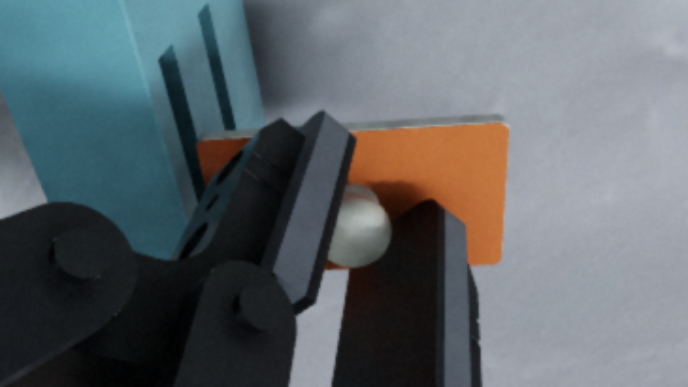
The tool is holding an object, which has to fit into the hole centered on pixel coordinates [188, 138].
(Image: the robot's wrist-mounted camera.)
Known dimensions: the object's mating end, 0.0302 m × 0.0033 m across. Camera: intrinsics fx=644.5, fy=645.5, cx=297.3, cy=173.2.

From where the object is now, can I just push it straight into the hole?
No. Tilt the object's rear end 4° to the near side, pivoting on its leading end. Shift the object 12.9 mm toward the top of the picture and 2.0 mm to the near side. Then slide it straight in.

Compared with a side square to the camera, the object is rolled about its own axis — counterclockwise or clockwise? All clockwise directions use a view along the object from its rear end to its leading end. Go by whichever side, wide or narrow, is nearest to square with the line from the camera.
counterclockwise

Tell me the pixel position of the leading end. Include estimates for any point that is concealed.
(212, 206)

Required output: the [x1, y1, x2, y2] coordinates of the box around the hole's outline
[158, 43, 214, 225]

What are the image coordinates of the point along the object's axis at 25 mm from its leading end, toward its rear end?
(344, 200)

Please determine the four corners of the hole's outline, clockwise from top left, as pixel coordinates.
(172, 43), (214, 203), (204, 225), (158, 59)

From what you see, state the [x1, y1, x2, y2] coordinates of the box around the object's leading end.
[193, 131, 227, 273]

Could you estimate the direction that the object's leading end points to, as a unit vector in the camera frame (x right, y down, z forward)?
[-0.99, 0.05, 0.14]

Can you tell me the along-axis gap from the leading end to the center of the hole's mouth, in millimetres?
3.1 mm

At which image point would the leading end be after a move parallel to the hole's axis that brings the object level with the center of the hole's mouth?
(196, 206)

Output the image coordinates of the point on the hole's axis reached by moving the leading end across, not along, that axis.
(204, 137)

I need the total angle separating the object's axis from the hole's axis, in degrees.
4°
